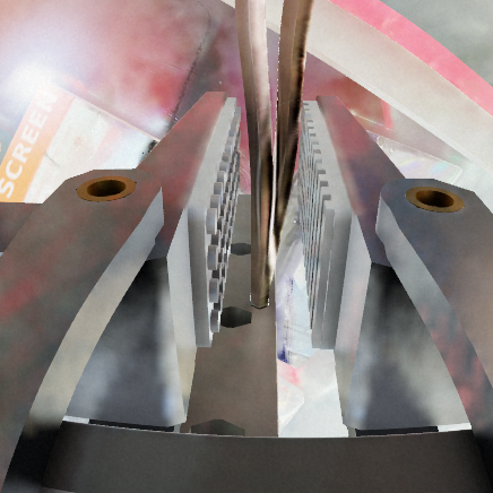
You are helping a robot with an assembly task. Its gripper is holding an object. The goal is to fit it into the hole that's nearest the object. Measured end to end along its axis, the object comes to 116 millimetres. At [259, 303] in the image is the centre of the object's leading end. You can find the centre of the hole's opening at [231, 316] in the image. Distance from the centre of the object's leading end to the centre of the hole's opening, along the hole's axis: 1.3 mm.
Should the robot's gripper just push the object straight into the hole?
Not yet. Swing the object's back end 10 deg away from the camera, pivoting on its leading end. Move the object 7 mm left and 5 mm toward the camera. Then push it straight in.
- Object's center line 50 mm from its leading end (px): [272, 122]
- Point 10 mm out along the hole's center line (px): [231, 282]
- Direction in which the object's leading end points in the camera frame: [-0.09, 0.87, 0.49]
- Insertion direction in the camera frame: [-0.06, 0.94, 0.32]
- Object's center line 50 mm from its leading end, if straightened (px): [267, 112]
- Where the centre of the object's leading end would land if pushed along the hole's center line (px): [259, 307]
